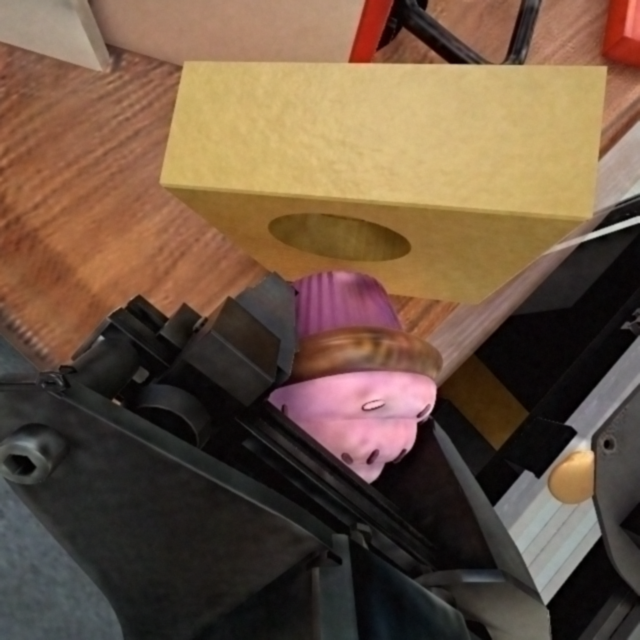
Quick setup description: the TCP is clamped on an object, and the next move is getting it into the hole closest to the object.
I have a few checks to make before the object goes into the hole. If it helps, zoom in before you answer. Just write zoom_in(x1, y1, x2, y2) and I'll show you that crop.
zoom_in(90, 160, 480, 550)
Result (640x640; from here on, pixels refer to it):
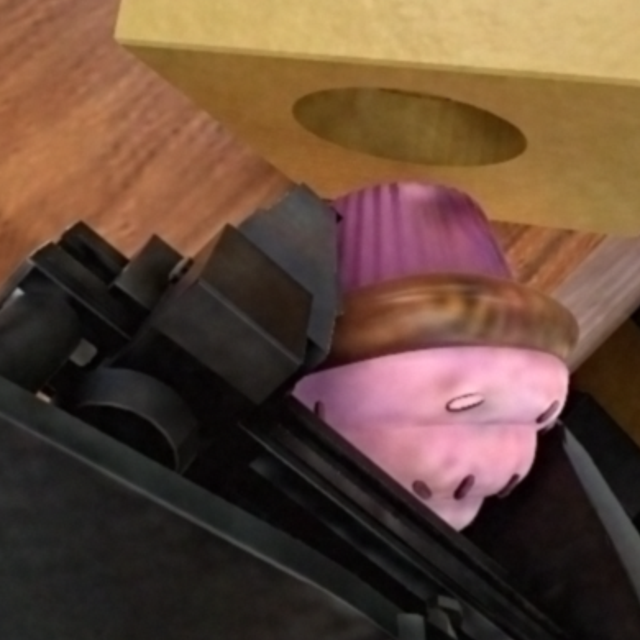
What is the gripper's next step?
Tilt the object's tail end 13° to the left and 17° further from the camera, pivoting on its leading end. Shift the object 6.6 mm nearer to the camera. Then guide it straight in.
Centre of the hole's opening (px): [408, 133]
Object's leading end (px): [395, 219]
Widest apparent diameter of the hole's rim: 238 px
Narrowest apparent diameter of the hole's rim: 71 px
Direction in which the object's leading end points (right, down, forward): [-0.08, -0.93, 0.37]
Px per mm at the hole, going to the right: 5.9
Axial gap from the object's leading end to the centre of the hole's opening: 14.0 mm
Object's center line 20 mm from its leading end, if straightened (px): [377, 331]
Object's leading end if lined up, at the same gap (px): [395, 213]
